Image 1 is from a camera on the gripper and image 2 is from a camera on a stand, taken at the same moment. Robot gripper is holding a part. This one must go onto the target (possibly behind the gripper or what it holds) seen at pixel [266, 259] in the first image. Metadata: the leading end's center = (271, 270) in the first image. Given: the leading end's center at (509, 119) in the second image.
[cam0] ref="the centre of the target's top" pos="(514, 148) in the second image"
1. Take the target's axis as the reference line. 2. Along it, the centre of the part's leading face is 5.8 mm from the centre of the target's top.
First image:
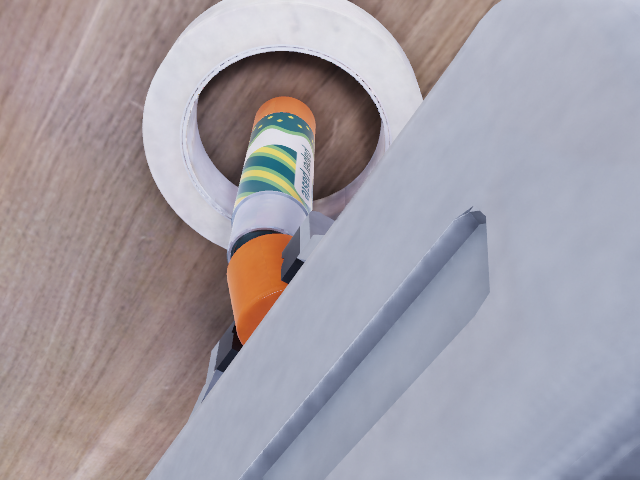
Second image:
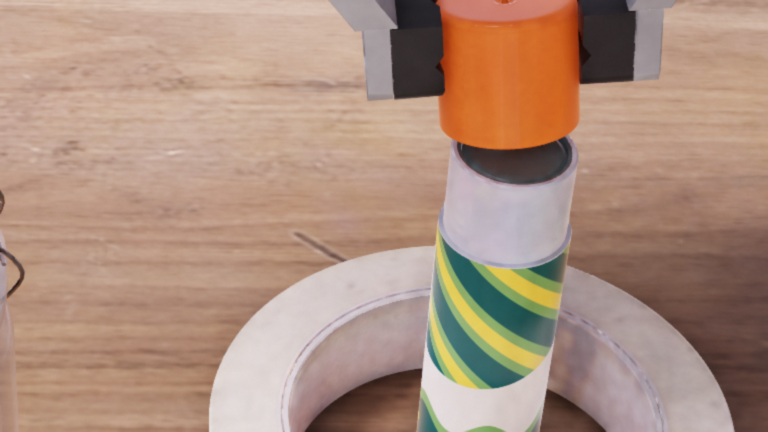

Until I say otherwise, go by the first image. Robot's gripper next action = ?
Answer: Tilt the part's tail end 14 degrees to the left, pivoting on its leading end. Shift the part 2 mm to the left and 1 mm away from the viewer. Then slide it straight on.
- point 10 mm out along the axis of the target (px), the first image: (263, 280)
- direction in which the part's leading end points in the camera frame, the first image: [-0.23, -0.57, 0.79]
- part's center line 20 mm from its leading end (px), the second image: (505, 20)
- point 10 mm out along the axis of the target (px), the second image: (520, 105)
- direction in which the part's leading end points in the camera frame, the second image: [0.07, 0.89, 0.46]
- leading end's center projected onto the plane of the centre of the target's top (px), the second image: (506, 143)
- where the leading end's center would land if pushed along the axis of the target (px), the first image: (273, 258)
